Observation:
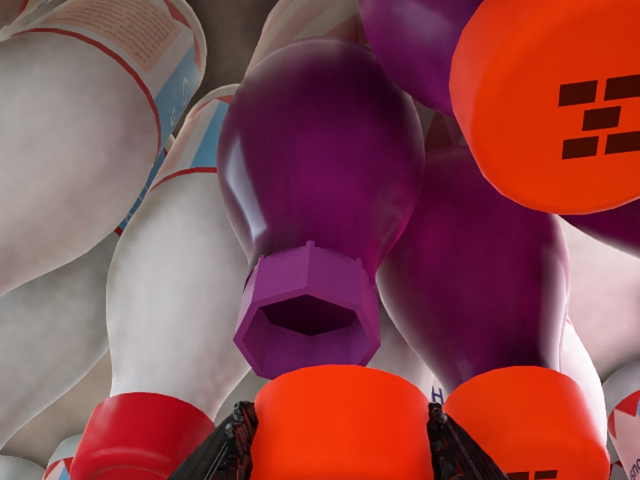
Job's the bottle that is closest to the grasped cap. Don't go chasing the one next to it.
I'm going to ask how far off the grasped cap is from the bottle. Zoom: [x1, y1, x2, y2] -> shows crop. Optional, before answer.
[110, 140, 450, 480]
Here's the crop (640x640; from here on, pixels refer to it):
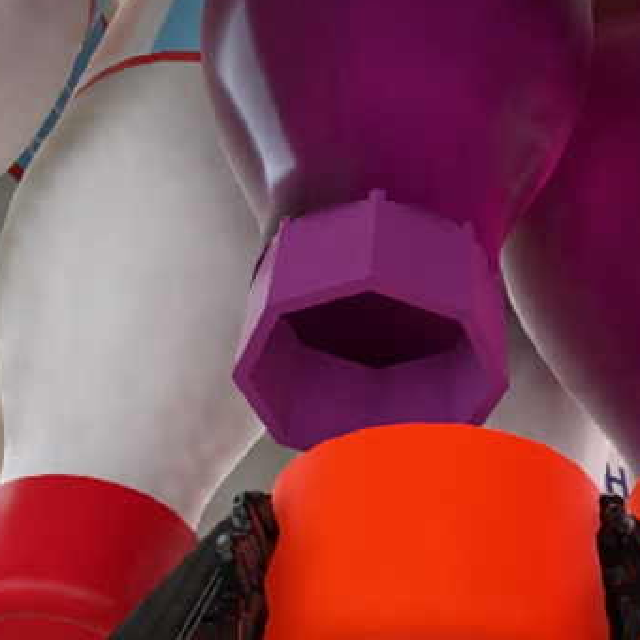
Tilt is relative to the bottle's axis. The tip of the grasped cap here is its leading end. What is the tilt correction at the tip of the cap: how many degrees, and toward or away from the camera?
8° away from the camera
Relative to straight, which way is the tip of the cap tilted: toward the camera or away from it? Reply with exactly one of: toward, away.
toward
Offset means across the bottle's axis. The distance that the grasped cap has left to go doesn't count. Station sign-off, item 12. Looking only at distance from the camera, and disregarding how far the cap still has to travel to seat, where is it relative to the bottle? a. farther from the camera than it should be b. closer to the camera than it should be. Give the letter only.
a
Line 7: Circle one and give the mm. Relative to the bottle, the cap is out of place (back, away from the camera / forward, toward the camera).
Back, away from the camera, 10.6 mm
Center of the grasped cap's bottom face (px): (436,516)
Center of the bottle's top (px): (369,381)
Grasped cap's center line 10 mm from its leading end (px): (434,625)
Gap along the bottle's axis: 6.2 mm
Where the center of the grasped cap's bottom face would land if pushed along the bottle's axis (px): (436,461)
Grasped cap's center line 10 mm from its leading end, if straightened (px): (435,617)
